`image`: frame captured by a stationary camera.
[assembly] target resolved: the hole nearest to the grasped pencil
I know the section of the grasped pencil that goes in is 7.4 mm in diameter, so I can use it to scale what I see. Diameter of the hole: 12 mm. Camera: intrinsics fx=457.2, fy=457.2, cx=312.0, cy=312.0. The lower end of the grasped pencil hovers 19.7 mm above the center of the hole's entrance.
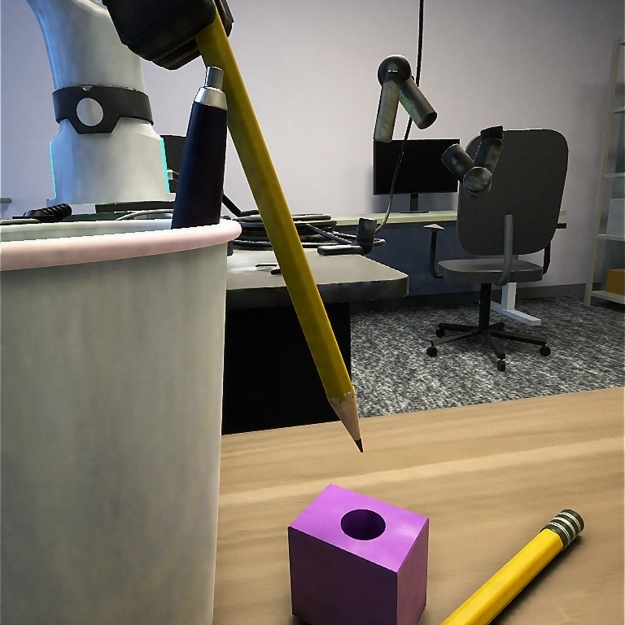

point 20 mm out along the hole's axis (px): [362, 456]
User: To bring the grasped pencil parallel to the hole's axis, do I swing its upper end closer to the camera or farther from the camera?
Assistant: closer
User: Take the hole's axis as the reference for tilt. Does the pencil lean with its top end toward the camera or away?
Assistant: away
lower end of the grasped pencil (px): [362, 452]
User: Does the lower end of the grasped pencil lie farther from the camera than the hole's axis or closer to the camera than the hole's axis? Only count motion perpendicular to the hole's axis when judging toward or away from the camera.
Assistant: farther
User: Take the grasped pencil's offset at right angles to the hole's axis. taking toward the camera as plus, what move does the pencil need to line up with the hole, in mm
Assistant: +2.8 mm
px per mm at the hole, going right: 3.8
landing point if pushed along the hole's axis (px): [362, 516]
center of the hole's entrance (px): [362, 524]
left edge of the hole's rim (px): [340, 523]
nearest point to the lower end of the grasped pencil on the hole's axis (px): [362, 458]
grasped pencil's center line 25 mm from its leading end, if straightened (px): [361, 362]
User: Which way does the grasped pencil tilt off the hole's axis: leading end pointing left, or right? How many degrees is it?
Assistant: 18.3 degrees right
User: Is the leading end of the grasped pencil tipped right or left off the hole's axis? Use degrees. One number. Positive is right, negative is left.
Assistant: 18.3
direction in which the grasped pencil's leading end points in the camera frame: [0.34, 0.93, 0.15]
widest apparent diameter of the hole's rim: 45 px
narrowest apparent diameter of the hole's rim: 31 px
